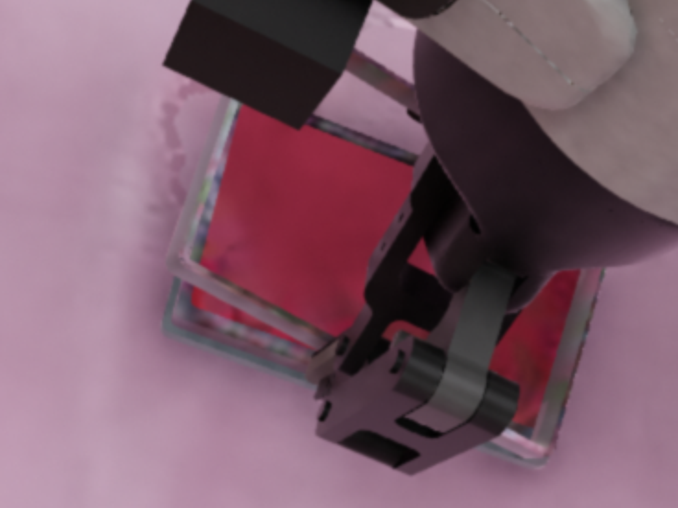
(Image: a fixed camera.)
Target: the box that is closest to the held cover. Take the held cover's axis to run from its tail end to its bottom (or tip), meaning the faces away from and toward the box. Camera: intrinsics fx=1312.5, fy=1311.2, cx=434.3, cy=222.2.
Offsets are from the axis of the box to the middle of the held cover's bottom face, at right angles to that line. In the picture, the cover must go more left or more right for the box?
More right

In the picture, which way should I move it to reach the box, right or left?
right

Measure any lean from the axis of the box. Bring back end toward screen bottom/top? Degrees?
Toward screen top, 5.2°

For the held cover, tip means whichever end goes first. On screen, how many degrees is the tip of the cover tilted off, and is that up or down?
5.2°, up

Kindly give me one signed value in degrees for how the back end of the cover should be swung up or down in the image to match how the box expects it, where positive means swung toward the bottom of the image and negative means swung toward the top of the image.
-5.2°

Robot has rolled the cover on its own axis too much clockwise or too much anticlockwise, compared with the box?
clockwise

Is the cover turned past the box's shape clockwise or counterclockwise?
clockwise

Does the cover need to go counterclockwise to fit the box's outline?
Yes

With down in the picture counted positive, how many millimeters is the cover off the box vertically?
-1.5 mm

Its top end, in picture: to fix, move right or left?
left
